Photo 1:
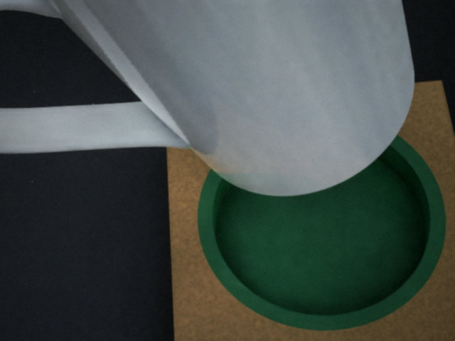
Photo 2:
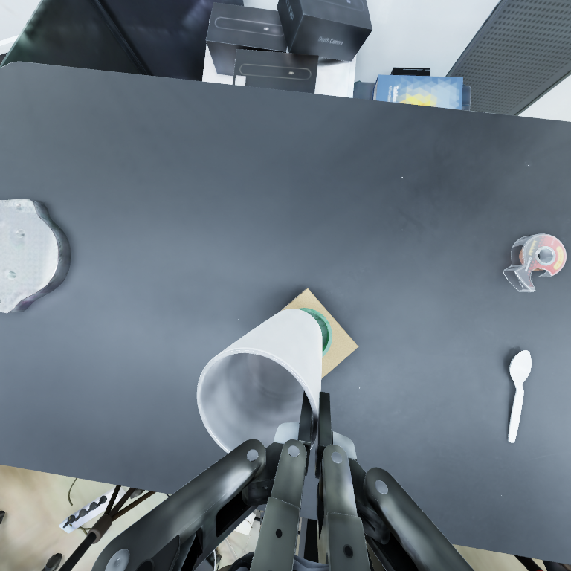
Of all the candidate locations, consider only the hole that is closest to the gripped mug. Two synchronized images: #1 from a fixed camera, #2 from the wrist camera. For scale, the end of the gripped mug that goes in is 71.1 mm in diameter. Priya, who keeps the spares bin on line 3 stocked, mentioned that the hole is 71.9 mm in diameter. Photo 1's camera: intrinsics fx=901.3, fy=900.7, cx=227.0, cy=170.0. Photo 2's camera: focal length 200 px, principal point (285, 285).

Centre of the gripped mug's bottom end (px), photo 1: (299, 94)
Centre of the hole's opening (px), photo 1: (320, 213)
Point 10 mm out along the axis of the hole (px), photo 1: (321, 199)
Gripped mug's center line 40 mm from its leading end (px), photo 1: (256, 14)
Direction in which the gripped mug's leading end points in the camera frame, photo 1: [0.35, 0.46, 0.82]
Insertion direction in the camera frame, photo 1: [0.06, 0.50, 0.86]
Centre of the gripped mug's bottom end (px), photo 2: (294, 335)
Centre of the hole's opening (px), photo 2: (304, 335)
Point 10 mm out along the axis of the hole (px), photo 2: (304, 337)
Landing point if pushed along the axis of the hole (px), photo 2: (293, 328)
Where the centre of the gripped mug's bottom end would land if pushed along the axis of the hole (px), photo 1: (298, 168)
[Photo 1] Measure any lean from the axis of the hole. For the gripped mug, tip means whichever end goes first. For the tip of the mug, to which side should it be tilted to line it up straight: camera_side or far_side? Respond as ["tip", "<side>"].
["tip", "camera_side"]
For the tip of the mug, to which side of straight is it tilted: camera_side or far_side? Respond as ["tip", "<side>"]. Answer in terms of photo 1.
["tip", "far_side"]
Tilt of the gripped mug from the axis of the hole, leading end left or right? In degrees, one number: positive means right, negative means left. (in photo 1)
+17
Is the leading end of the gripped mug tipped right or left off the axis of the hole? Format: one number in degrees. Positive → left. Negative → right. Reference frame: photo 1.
-17
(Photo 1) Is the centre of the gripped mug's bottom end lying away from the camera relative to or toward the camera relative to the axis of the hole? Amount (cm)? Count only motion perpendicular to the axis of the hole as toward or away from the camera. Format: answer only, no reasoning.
Away, 1.68 cm
